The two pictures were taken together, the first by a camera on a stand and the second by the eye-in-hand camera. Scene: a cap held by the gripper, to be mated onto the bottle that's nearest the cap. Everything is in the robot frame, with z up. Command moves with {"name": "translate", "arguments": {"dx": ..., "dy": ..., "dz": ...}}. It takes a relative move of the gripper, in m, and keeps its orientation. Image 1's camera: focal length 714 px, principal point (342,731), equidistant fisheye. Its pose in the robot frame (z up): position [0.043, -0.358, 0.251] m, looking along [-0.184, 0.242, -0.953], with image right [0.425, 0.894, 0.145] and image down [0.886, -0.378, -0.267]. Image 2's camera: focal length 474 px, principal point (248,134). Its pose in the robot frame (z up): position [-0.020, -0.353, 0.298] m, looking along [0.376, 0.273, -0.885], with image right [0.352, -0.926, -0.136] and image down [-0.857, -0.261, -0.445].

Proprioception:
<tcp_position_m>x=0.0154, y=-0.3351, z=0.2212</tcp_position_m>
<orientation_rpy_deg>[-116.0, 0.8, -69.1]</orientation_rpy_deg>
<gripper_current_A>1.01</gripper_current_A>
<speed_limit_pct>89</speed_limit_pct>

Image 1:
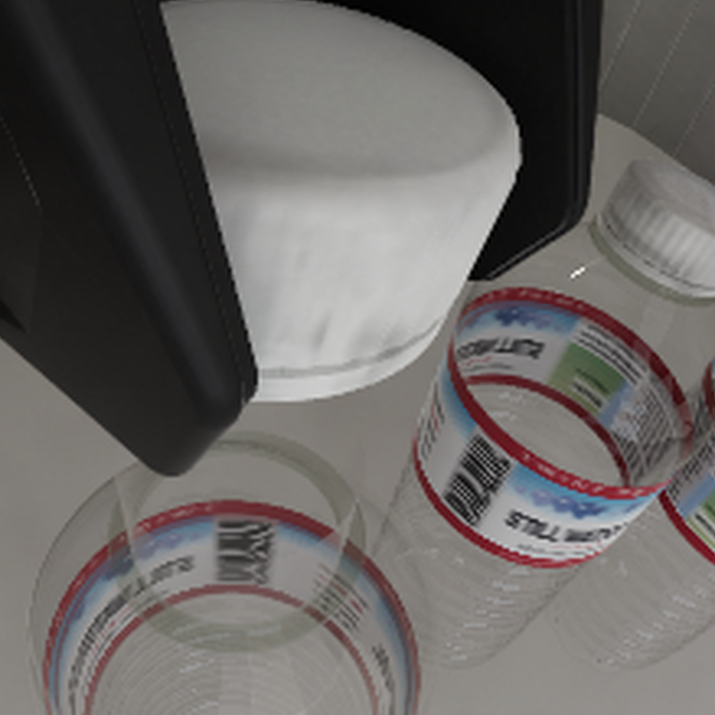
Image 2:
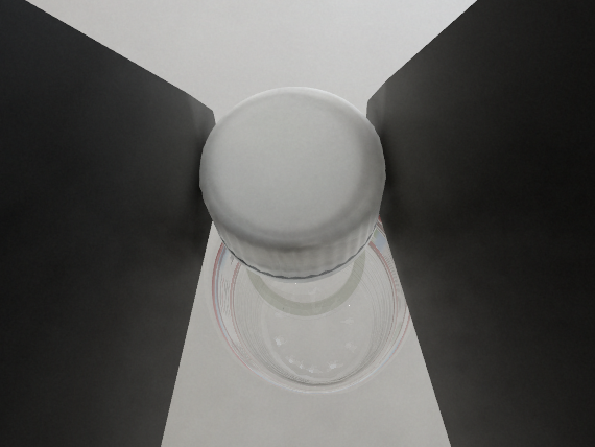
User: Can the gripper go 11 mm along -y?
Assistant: {"name": "translate", "arguments": {"dx": 0.0000, "dy": -0.0110, "dz": 0.0000}}
